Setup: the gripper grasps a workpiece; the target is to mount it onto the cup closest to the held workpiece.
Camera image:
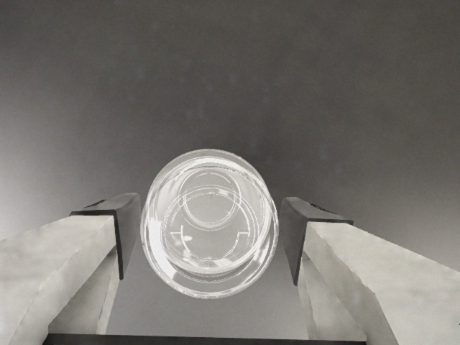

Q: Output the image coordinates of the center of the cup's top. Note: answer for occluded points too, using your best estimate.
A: (208, 212)

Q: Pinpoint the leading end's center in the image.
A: (209, 229)

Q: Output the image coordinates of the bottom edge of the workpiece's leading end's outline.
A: (210, 298)

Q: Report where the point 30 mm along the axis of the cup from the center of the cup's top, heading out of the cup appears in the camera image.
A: (207, 229)

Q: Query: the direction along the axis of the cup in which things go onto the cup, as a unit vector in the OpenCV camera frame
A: [-0.03, -0.08, 1.00]

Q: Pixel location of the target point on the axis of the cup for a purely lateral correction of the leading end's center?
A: (208, 213)

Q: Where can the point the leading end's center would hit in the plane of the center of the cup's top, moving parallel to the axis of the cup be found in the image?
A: (209, 227)

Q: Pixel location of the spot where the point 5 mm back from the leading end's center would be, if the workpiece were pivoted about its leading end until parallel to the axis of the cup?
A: (209, 232)

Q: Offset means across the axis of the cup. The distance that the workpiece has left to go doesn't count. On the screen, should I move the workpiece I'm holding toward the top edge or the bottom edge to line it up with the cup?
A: top

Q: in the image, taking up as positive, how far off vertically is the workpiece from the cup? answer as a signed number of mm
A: -5.3 mm

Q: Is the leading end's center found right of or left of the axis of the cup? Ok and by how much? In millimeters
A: 0.4 mm right
